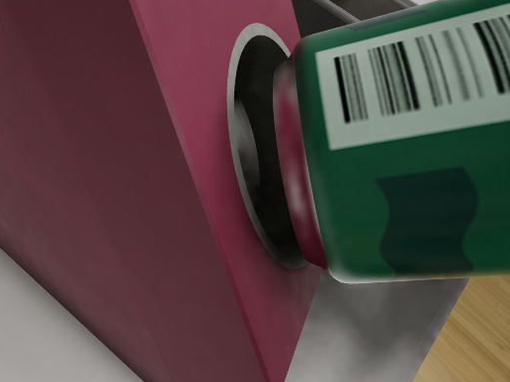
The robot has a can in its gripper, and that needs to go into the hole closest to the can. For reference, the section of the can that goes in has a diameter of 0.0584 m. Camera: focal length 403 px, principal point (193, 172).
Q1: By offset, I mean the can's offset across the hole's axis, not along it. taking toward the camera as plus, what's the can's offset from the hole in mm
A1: +12 mm

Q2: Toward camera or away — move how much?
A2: 12 mm away from the camera.

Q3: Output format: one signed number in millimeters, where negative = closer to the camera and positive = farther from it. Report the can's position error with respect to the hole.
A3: -12

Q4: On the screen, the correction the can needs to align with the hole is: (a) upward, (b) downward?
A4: (a) upward

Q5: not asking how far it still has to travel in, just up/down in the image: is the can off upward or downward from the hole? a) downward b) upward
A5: a

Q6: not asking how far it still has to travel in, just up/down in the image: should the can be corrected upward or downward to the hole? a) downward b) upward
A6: b

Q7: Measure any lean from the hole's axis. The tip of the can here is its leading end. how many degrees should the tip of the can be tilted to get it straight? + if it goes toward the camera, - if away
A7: -12°

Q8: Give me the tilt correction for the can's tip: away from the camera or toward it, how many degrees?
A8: Away from the camera, 12°
